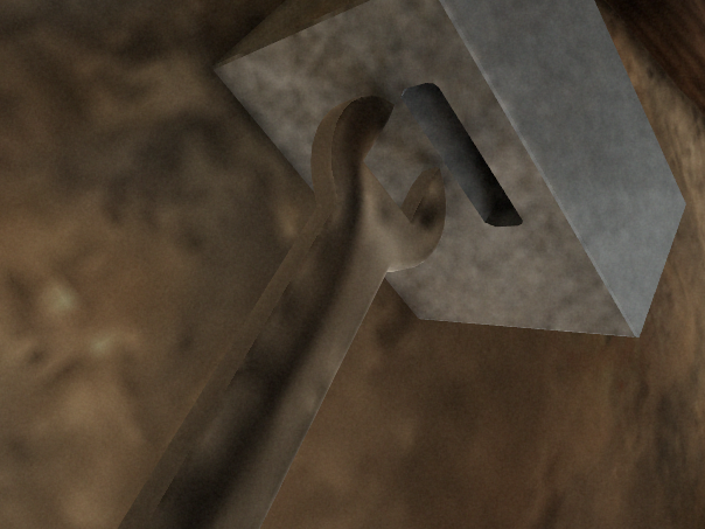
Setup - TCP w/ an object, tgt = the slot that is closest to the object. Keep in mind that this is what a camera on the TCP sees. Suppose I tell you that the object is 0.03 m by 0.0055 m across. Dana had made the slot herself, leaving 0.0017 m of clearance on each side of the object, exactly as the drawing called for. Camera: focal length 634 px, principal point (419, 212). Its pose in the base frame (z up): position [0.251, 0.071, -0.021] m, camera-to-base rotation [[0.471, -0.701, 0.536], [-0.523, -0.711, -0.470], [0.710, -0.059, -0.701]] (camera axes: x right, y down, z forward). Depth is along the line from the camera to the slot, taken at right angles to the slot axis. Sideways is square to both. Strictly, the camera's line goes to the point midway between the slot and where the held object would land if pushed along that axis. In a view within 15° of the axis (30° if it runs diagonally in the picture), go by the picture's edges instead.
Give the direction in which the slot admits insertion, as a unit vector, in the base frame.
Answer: [1.00, 0.00, 0.00]

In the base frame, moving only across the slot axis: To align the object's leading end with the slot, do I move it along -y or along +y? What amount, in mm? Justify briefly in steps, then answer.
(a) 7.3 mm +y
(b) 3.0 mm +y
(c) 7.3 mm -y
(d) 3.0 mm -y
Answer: Move right ≈ 10.4 mm, along [0.00, -0.85, 0.52]
Move farther from the camera ≈ -3.0 mm, along [0.00, -0.52, -0.85]
y: 10.4 × -0.85 + -3.0 × -0.52 = -7.3 mm
Answer: c

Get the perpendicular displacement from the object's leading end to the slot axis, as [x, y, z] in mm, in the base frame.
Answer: [0.0, -7.3, 8.0]

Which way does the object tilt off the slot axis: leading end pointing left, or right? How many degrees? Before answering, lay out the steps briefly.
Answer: Leading end at (408, 140)
50 mm back along its center line: (285, 371)
If it were straight, that would be at (236, 369)
The difference has a component of 42.7 px right
At about 7.48 px/mm, that's 42.7 / 7.48 = 5.7 mm
Its tail end leans asin(5.7 / 50) = 7° that way, so its leading end points left
Answer: Left, 7 degrees

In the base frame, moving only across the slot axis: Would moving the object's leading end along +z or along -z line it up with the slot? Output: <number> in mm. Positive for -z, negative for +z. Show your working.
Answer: Move right ≈ 10.4 mm, along [0.00, -0.85, 0.52]
Move farther from the camera ≈ -3.0 mm, along [0.00, -0.52, -0.85]
z: 10.4 × 0.52 + -3.0 × -0.85 = 8.0 mm
Answer: -8.0

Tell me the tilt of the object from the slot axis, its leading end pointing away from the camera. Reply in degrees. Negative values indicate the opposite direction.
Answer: 11

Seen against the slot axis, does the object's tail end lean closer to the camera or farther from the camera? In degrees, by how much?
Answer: Closer, 11 degrees

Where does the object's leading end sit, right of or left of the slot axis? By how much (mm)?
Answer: Left, 10.4 mm

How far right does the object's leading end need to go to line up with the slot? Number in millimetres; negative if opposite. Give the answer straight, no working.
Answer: 10.4

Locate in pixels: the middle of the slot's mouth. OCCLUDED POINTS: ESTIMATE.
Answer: (463, 161)

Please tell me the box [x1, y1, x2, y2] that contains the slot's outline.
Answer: [401, 82, 522, 226]

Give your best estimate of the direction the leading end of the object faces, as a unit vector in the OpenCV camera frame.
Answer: [0.30, -0.67, 0.68]

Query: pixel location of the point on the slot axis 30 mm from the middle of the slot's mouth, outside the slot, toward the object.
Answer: (379, 289)

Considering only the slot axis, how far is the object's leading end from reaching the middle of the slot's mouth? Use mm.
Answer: 1.1 mm

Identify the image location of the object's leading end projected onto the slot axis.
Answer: (461, 165)

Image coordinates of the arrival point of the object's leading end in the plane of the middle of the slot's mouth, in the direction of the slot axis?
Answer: (410, 136)
